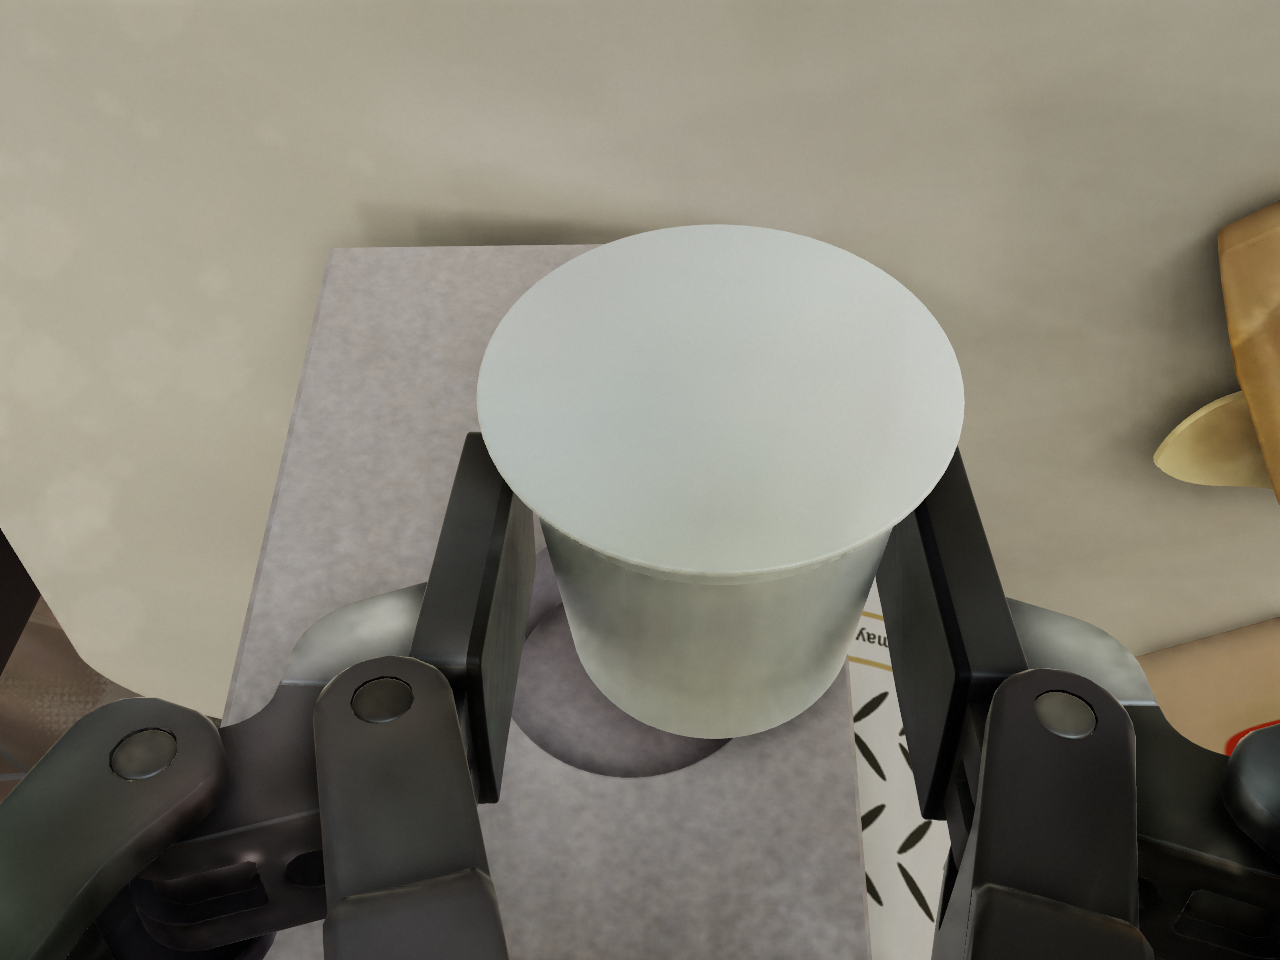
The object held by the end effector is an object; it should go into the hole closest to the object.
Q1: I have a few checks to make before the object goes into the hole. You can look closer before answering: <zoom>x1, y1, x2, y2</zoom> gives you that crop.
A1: <zoom>350, 200, 1070, 920</zoom>
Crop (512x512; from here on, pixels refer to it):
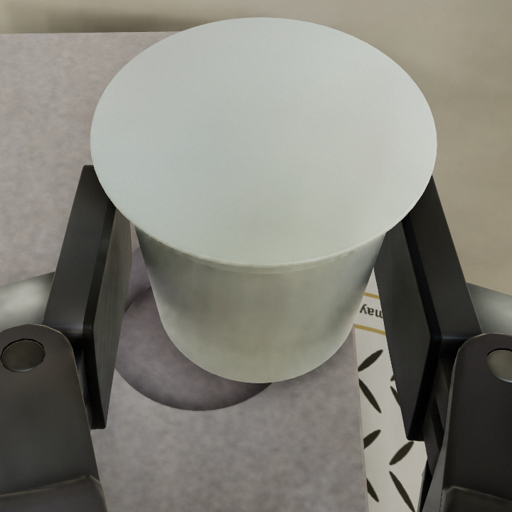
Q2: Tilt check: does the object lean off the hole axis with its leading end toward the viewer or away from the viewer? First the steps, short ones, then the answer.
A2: If it were straight, the object would be seen about 26° from end-on
It's seen about 34° from end-on
Its back end leans 34 - 26 = 8° away from the viewer, so its leading end points toward the viewer
Final answer: Toward
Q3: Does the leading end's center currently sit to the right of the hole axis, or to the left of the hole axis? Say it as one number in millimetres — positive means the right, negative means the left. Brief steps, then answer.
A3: Leading end at (256, 293), hole at (201, 312)
Gap along the axis ≈ 15.2 mm
Pushed straight in, it lands at (256, 327)
Its miss has a component of 54.2 px to the right
Scale that way ≈ 4.9 px/mm
Offset = 54.2 / 4.9 = 11.1 mm
Final answer: 11.1
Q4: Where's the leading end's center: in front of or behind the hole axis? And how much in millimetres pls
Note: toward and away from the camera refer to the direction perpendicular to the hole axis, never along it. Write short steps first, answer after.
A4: Leading end at (256, 293), hole at (201, 312)
Gap along the axis ≈ 15.2 mm
Pushed straight in, it lands at (256, 327)
Its miss has a component of 17.7 px toward the viewer
Scale that way ≈ 4.5 px/mm
Offset = 17.7 / 4.5 = 3.9 mm
Final answer: In front, 3.9 mm
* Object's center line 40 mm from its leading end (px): (261, 146)
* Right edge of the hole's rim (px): (302, 307)
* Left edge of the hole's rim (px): (100, 317)
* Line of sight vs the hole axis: 25°
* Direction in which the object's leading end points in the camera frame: [0.03, 0.64, 0.77]
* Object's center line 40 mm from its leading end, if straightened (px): (258, 171)
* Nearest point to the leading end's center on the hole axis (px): (197, 277)
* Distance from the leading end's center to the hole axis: 11.7 mm
